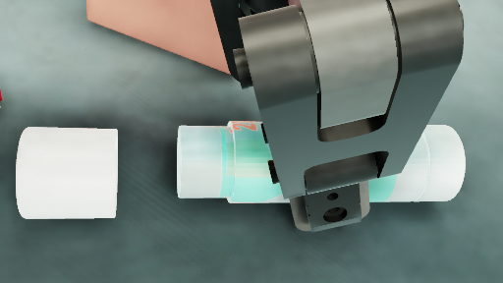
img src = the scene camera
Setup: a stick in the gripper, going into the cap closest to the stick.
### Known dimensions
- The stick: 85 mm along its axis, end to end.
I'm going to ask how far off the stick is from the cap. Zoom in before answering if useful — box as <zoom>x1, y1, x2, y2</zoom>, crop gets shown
<zoom>50, 30, 290, 270</zoom>
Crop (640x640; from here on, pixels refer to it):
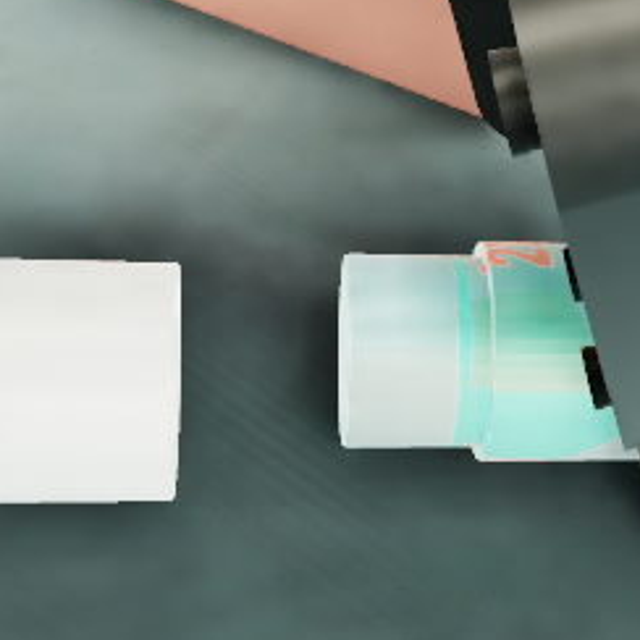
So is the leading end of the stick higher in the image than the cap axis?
Yes
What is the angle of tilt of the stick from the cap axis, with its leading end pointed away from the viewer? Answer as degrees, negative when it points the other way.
2
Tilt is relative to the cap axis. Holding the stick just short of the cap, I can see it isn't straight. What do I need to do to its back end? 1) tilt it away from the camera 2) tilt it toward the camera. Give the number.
1
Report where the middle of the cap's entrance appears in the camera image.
[176, 381]
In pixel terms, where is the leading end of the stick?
[342, 350]
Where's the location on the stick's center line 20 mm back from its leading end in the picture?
[521, 351]
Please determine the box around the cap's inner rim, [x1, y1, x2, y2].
[171, 278, 180, 486]
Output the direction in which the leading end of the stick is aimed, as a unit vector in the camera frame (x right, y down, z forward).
[-0.98, -0.01, -0.18]
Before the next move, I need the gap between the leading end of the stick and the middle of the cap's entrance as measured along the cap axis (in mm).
17.5 mm
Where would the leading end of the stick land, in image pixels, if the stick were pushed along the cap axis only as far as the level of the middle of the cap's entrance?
[179, 348]
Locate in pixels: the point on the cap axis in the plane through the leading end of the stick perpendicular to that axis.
[346, 382]
